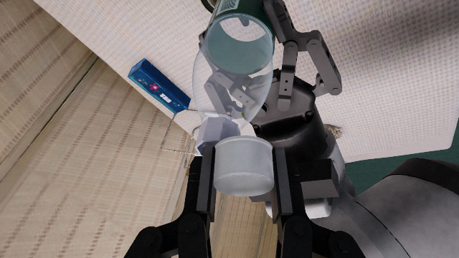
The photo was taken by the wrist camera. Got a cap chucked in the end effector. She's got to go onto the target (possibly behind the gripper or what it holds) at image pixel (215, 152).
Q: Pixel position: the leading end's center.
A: (243, 151)
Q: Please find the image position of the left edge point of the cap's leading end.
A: (213, 149)
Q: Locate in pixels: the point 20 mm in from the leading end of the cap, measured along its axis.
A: (243, 184)
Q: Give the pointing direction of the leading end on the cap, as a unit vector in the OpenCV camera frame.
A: [0.03, -0.82, 0.56]
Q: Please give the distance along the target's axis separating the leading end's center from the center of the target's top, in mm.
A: 2.6 mm
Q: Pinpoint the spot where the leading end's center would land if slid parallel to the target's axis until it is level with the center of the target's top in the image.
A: (243, 147)
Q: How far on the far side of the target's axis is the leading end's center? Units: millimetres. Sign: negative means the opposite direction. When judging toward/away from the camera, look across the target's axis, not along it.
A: -11.7
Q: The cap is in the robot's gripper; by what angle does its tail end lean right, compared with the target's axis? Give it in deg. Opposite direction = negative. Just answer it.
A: 7
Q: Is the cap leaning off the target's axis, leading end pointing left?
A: yes
